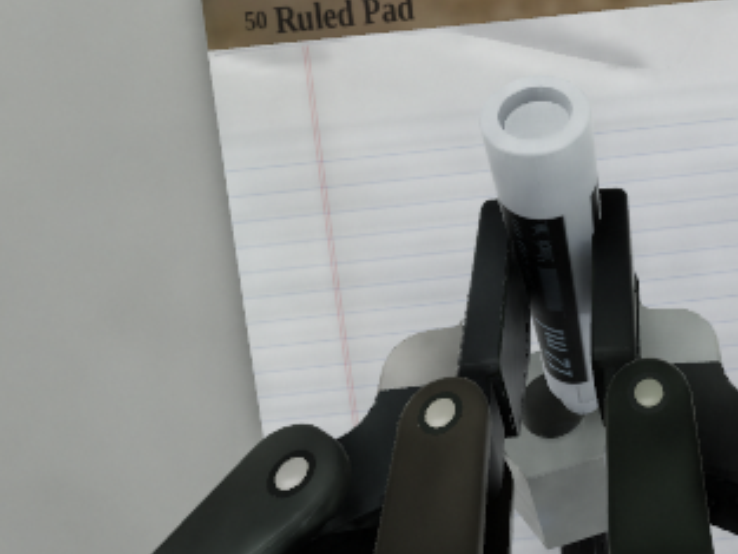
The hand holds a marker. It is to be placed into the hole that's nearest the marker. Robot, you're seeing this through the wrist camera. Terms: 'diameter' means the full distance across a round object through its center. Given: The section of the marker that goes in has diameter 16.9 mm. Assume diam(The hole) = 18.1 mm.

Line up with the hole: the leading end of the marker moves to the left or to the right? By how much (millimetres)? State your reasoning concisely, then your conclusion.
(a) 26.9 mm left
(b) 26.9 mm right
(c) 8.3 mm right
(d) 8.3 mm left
Leading end at (583, 389), hole at (553, 403)
Gap along the axis ≈ 3.5 mm
Pushed straight in, it lands at (584, 397)
Its miss has a component of 31.8 px to the right
Scale that way ≈ 3.84 px/mm
Offset = 31.8 / 3.84 = 8.3 mm
Final answer: d
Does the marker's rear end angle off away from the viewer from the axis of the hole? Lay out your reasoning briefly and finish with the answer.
If it were straight, the marker would be seen about 30° from end-on
It's seen about 23° from end-on
Its rear end leans 30 - 23 = 7° toward the viewer, so its leading end points away from the viewer
Final answer: No
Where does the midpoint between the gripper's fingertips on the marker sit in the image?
(559, 227)
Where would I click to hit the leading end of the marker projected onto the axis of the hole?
(551, 396)
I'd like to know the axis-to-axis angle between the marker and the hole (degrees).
8
